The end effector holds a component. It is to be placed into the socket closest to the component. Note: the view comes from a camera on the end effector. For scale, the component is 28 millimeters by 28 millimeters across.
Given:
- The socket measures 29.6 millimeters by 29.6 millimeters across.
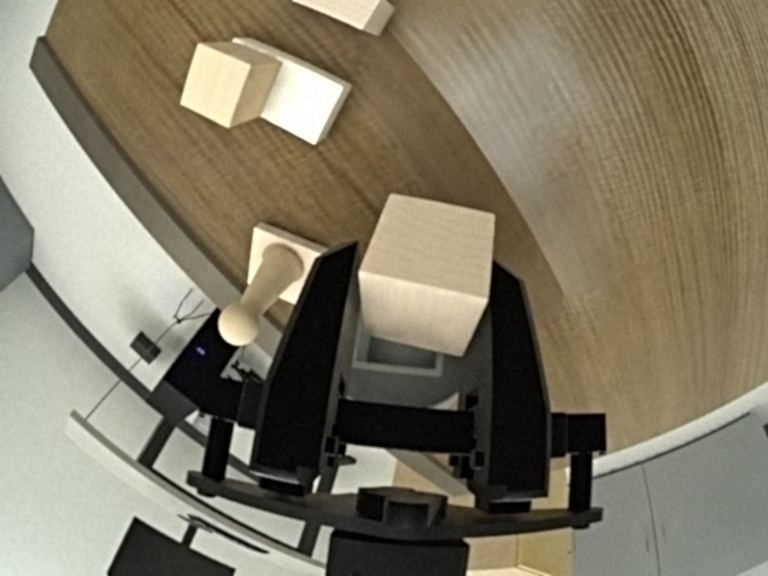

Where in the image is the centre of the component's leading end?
x=422, y=305
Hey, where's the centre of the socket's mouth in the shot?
x=400, y=327
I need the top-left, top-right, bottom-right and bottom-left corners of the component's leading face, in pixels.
x=388, y=260, x=474, y=278, x=462, y=357, x=363, y=334
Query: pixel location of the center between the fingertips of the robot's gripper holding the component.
x=423, y=276
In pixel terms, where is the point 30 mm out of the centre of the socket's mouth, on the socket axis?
x=389, y=294
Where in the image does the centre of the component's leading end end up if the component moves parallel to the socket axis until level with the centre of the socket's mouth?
x=426, y=335
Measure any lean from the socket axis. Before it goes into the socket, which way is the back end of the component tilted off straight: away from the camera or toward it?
The back end is tilted 8° away from the camera.
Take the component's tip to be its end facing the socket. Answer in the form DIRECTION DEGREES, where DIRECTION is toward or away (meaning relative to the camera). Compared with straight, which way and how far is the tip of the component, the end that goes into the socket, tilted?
toward 8
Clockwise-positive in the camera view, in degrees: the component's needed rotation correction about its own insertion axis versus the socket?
-6°
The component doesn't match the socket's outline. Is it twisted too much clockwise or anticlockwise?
clockwise
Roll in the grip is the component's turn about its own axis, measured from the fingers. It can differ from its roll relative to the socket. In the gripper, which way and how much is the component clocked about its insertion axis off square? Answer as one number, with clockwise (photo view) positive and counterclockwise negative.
9°
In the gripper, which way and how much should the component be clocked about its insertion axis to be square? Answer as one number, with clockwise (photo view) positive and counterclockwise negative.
-9°
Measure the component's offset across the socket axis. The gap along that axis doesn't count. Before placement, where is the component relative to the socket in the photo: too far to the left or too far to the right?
It's too far to the right.
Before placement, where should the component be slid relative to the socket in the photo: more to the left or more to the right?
It should be slid more to the left.
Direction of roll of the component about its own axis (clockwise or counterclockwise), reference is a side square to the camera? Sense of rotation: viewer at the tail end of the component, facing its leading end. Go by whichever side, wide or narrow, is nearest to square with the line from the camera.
clockwise
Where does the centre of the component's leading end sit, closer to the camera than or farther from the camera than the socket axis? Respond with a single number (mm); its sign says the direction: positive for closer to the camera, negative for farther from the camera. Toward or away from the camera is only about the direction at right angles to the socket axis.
5.4
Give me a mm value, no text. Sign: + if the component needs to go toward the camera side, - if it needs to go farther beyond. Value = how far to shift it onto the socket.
-5.4
